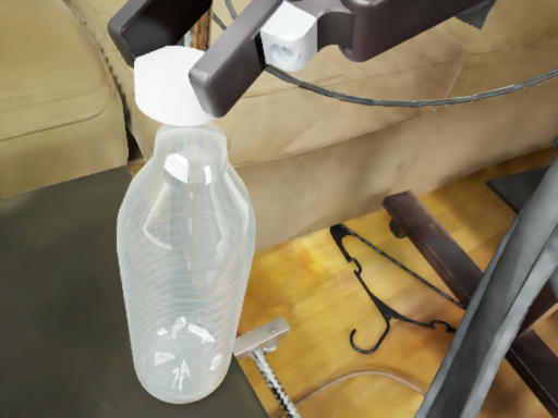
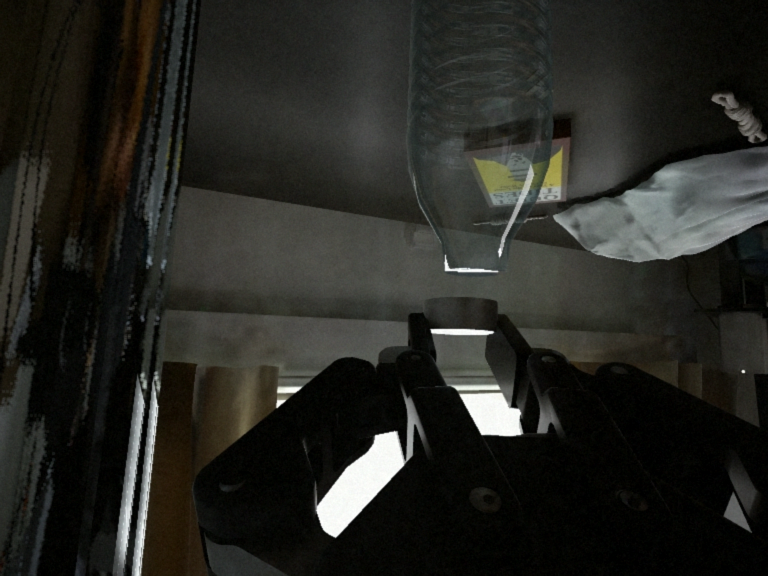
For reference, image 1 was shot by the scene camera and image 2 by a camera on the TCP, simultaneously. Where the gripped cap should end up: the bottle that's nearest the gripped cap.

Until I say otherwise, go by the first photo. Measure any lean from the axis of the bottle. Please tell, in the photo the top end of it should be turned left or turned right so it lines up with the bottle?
left
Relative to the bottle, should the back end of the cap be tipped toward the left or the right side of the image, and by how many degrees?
Toward the left side, 2 degrees
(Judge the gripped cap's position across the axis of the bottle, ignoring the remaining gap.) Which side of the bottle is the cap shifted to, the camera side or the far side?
The far side, 4.6 mm.
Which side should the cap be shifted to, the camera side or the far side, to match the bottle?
The camera side, 4.6 mm.
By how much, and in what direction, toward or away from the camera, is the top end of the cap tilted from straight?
2° away from the camera
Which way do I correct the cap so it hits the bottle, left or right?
right
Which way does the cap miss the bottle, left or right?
left
